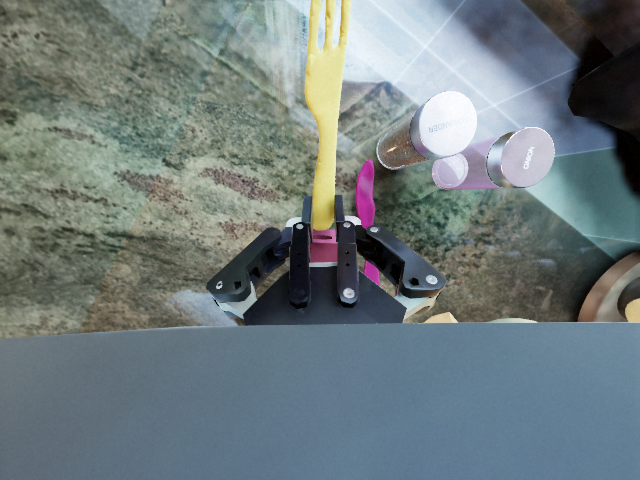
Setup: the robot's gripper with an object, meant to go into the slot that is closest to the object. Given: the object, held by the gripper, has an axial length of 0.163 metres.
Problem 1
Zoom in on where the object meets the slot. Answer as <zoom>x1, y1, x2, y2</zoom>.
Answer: <zoom>280, 150, 400, 270</zoom>
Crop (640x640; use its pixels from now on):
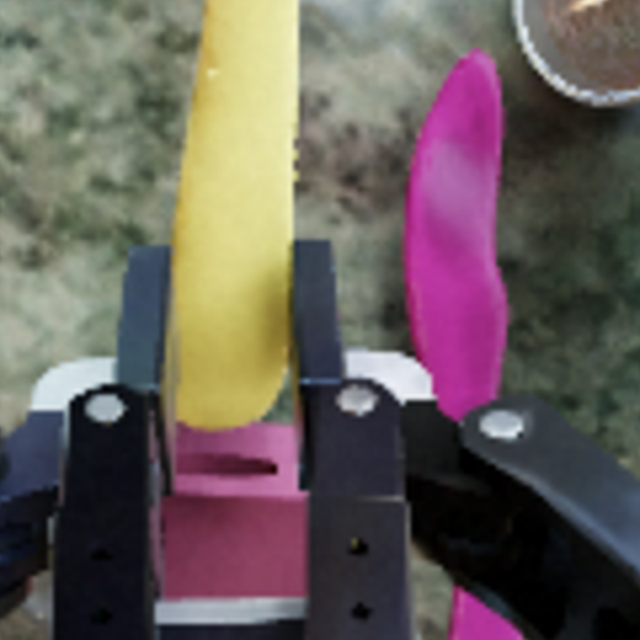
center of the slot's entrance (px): [212, 465]
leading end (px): [219, 427]
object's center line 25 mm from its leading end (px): [223, 317]
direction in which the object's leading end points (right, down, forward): [-0.02, 0.71, 0.71]
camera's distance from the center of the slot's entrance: 21.7 cm
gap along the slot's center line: 2.6 mm
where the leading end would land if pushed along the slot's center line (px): [217, 437]

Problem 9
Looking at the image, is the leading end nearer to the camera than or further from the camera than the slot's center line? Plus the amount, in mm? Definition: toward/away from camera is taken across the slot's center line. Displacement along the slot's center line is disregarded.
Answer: further, 7.6 mm

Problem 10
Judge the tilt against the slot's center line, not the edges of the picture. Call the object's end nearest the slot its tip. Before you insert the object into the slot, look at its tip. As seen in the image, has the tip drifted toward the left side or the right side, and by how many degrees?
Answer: The right side, 7.1 degrees

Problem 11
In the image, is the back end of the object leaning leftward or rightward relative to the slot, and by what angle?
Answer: Leftward, 7.1°

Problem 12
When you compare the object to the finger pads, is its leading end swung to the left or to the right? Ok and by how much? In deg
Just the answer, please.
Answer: left, 3.8 degrees

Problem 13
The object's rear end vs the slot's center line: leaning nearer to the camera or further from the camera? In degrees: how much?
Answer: nearer, 2.2 degrees
